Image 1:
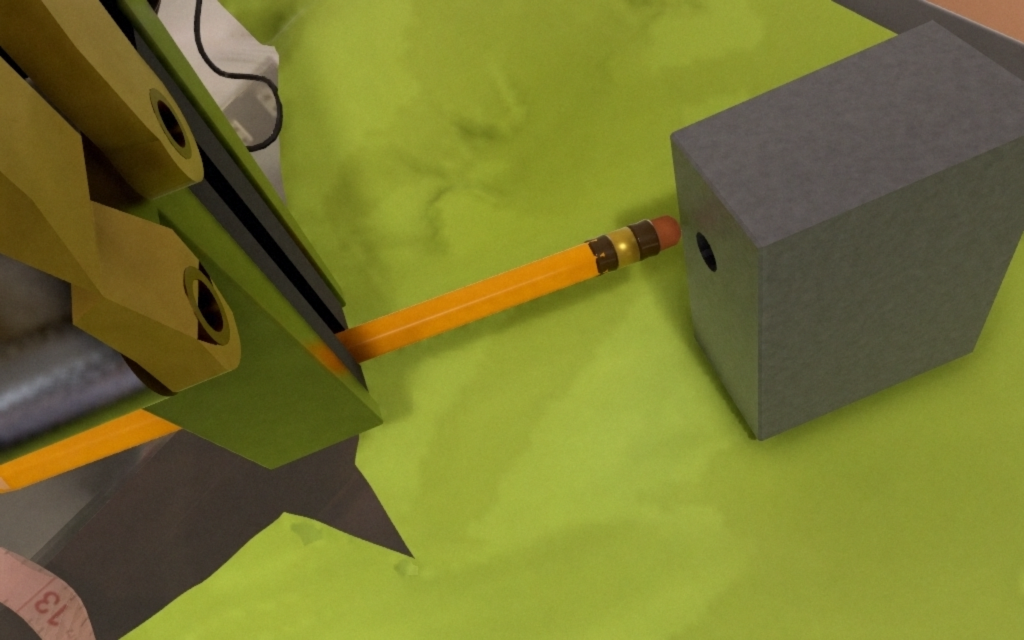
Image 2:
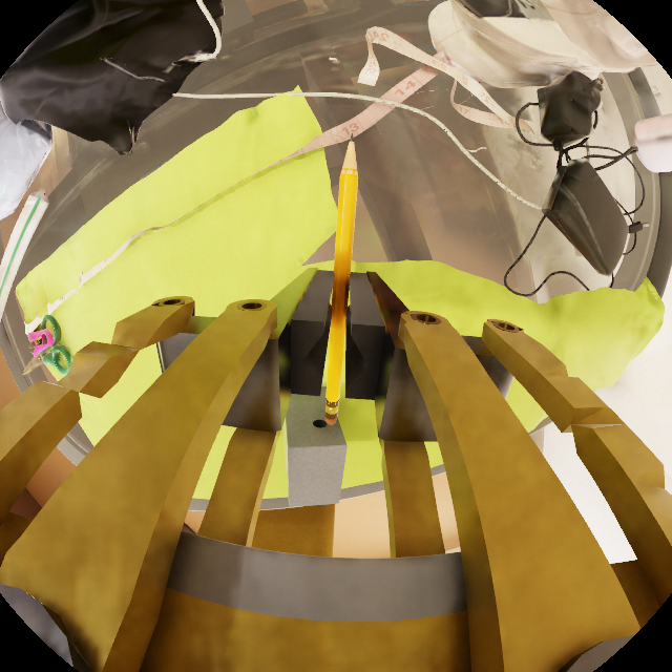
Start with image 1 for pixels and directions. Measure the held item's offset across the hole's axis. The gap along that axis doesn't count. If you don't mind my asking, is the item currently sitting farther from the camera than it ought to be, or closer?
farther

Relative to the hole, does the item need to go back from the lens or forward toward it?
Forward toward the lens, 1.1 mm.

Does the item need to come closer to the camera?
Yes.

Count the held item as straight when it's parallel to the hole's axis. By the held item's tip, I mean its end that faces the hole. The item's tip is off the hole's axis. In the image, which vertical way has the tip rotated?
Down

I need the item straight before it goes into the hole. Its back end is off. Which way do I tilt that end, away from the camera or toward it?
Away from the camera.

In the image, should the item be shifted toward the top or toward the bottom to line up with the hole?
Toward the bottom
